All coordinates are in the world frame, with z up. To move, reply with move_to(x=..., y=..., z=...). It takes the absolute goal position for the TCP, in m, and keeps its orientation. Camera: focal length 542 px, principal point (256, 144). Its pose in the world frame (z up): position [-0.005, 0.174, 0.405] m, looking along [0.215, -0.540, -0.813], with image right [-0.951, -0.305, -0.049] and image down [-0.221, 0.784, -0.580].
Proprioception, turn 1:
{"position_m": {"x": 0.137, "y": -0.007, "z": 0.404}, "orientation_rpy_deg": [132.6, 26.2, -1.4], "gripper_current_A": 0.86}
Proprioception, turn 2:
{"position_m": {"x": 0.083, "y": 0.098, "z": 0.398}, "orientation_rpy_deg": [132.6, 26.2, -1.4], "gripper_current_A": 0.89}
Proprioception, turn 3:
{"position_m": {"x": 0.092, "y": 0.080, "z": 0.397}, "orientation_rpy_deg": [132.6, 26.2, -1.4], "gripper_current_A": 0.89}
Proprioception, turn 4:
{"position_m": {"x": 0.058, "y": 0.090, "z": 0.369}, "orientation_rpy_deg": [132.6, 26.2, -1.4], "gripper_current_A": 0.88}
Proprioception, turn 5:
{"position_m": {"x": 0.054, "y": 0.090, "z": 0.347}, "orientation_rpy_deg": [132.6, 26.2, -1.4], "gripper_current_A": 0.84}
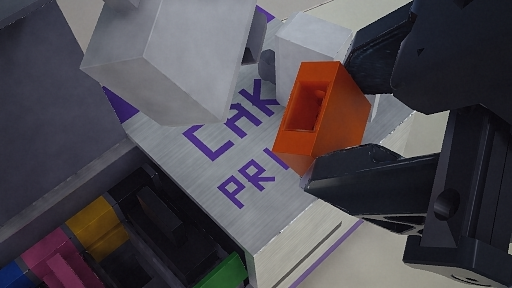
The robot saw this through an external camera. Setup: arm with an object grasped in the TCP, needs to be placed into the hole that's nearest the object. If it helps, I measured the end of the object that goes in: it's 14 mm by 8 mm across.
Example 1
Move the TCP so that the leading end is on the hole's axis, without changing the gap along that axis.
move_to(x=0.053, y=0.092, z=0.347)
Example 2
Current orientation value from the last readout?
[132.6, 26.2, -1.4]
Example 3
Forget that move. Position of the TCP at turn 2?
{"x": 0.083, "y": 0.098, "z": 0.398}
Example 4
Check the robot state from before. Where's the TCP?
{"x": 0.054, "y": 0.090, "z": 0.347}
